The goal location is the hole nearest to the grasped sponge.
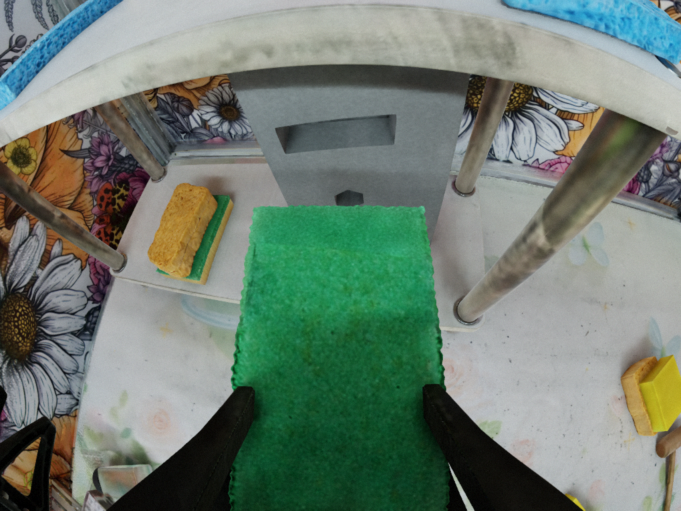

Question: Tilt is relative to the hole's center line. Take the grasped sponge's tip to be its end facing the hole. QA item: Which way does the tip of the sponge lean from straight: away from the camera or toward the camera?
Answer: The tip leans 2° away from the camera.
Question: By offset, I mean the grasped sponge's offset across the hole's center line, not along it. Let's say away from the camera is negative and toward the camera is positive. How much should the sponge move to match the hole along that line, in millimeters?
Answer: -18.4 mm
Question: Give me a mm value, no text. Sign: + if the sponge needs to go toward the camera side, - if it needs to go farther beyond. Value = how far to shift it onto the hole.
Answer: -18.4
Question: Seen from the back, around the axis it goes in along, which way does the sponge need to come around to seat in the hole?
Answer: Counterclockwise
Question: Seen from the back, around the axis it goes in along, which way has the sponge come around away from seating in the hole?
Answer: Clockwise
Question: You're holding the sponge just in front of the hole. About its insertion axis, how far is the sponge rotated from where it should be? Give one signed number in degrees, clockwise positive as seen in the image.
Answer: +7°
